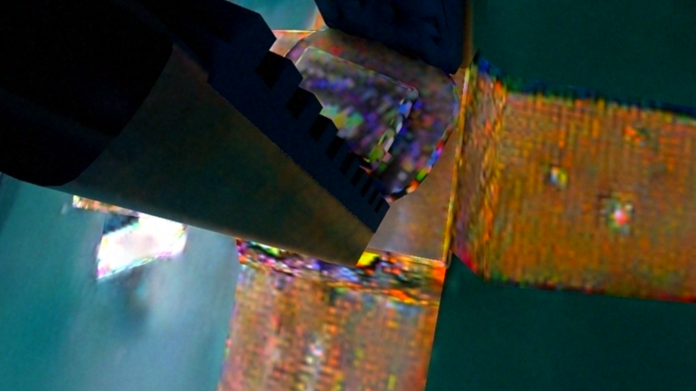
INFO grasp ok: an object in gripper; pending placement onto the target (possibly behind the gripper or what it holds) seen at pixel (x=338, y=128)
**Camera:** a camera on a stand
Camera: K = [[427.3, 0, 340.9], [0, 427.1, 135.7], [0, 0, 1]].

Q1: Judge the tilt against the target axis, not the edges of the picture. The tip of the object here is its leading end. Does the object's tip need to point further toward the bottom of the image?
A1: No

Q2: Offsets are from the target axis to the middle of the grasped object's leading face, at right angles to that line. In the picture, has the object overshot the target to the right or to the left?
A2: It has overshot to the right.

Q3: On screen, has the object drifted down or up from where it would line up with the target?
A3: Down

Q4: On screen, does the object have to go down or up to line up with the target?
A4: Up

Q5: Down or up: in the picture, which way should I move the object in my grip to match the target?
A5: up
